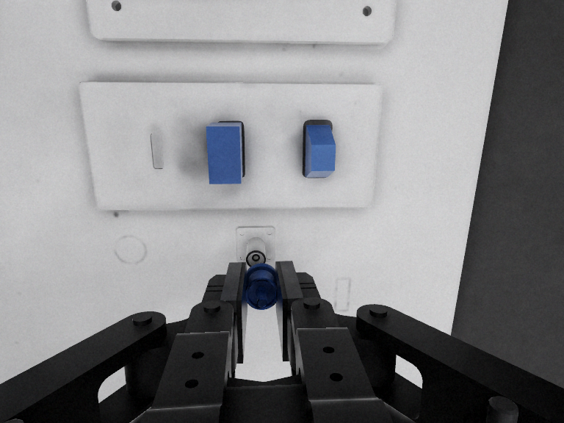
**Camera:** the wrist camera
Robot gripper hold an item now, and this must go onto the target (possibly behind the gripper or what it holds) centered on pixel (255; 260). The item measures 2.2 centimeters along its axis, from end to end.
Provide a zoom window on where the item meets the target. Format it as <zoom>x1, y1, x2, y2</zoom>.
<zoom>220, 220, 320, 320</zoom>
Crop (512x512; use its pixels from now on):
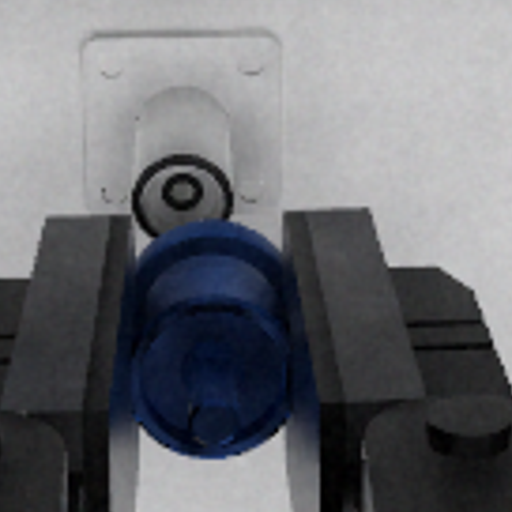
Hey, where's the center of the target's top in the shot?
(182, 203)
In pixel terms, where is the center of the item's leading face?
(210, 300)
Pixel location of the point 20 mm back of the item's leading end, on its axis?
(212, 410)
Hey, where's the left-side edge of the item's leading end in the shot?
(121, 302)
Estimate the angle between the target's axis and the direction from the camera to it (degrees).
25°
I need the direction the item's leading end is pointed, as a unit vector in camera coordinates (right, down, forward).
[-0.06, -0.22, 0.97]
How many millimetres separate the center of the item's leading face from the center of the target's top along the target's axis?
3.4 mm
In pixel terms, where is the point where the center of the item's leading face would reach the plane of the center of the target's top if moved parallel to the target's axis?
(209, 280)
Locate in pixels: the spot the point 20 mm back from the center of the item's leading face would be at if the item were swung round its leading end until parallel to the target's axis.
(214, 433)
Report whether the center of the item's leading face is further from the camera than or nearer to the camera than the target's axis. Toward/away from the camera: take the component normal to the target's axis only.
Further
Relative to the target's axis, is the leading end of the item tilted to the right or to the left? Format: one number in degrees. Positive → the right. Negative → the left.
0
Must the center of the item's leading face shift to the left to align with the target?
Yes
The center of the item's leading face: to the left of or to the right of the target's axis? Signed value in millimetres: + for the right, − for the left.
+2.2
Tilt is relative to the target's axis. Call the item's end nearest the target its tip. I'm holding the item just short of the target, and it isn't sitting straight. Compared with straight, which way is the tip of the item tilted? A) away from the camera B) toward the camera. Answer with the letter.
A
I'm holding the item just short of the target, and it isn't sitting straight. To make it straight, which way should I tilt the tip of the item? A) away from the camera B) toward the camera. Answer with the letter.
B
